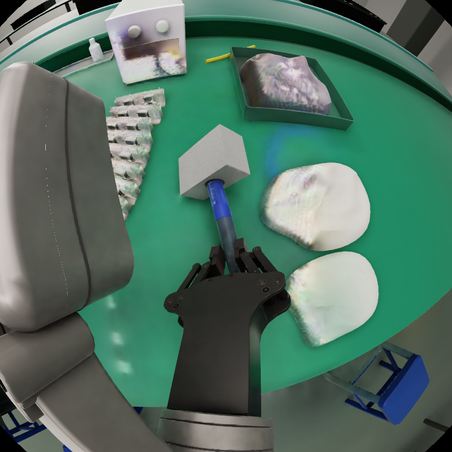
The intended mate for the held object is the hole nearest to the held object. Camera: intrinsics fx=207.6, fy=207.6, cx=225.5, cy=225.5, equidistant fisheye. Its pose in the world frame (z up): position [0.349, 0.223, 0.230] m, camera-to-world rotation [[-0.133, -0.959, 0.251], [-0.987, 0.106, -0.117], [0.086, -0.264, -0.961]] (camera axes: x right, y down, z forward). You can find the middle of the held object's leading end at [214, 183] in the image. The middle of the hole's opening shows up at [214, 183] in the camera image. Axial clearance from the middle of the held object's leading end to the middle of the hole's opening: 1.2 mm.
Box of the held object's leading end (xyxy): [207, 179, 221, 187]
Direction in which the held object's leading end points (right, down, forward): [-0.25, -0.93, 0.27]
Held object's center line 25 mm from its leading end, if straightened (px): [217, 204]
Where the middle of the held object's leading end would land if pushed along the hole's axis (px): [214, 182]
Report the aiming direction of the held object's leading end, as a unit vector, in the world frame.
[0.99, 0.11, -0.03]
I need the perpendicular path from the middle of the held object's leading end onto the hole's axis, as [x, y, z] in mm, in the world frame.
[0.0, -0.5, -3.0]
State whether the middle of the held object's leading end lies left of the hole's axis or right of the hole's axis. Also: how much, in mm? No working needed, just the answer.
0 mm
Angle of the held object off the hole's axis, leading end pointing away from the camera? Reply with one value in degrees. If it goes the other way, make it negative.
+1
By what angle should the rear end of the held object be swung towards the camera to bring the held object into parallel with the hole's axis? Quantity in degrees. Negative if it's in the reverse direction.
-1
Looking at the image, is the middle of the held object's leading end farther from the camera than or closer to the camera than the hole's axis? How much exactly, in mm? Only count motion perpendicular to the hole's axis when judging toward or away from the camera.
Unclear from this view: somewhere between 11 mm closer and 0 mm. A closer look or another angle would help.
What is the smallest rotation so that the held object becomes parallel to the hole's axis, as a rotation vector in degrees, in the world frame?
[0, -2, -7]
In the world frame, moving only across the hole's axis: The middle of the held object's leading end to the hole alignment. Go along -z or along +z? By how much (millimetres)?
Hard to tell from this view: somewhere between 9 mm -z and 2 mm +z. A closer look or another angle would help.
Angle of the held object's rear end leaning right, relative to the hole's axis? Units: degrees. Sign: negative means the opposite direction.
+7
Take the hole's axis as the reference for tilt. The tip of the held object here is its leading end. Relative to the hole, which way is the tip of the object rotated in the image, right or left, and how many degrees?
Left, 7 degrees
